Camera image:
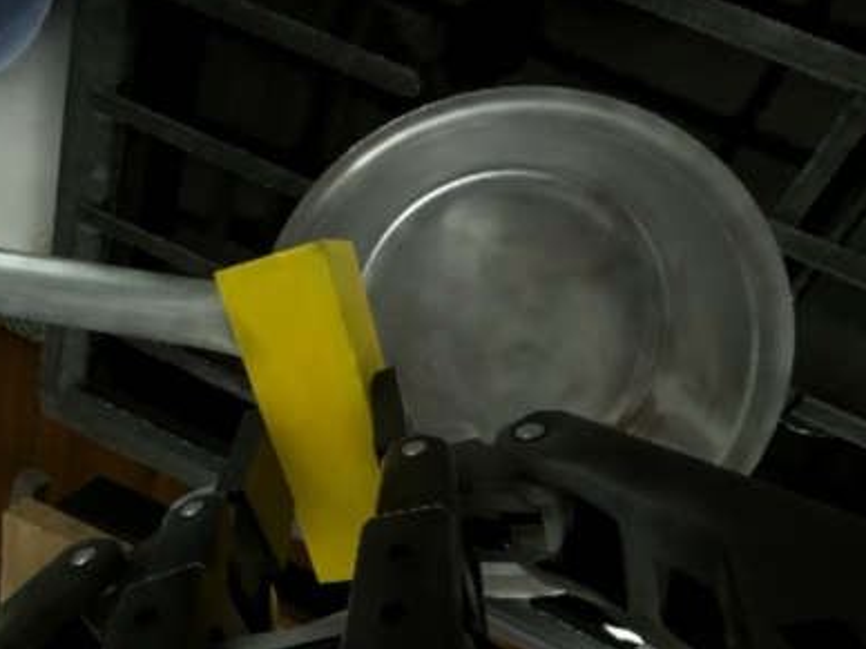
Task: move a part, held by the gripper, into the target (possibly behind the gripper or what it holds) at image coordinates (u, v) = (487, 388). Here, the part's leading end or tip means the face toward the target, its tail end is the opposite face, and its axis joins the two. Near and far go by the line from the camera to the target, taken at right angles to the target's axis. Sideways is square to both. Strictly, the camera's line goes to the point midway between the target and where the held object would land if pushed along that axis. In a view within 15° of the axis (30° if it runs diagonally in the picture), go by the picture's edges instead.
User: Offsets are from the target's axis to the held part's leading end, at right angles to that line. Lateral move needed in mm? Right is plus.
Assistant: 35.0 mm

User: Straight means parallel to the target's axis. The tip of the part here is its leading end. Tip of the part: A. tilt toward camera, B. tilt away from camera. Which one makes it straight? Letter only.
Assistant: A

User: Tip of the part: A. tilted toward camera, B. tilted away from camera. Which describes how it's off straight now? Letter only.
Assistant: B
